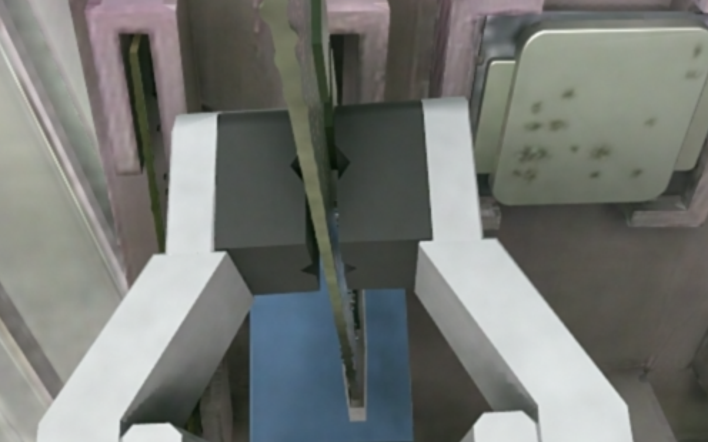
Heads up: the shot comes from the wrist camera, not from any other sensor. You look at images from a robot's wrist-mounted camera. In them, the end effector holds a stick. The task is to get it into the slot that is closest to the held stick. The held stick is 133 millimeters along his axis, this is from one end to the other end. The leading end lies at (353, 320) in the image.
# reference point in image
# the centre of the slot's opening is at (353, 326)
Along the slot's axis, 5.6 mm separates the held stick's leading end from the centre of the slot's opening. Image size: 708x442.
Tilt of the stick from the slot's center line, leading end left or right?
right
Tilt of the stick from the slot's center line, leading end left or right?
right
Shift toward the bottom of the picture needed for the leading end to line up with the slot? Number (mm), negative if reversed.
0
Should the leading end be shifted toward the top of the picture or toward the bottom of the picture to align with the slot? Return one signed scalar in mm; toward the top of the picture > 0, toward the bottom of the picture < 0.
0
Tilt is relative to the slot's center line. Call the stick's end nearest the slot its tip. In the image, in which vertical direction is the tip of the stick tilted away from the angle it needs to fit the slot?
Down
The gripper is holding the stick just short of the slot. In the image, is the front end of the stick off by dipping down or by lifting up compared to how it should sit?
down
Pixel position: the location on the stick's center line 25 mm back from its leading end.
(345, 272)
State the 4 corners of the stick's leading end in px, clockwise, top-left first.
(347, 247), (353, 246), (359, 399), (352, 400)
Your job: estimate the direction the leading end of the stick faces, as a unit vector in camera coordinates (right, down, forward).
[0.08, 0.44, 0.90]
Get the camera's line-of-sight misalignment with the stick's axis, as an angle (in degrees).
18 degrees
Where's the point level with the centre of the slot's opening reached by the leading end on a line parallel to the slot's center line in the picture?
(351, 325)
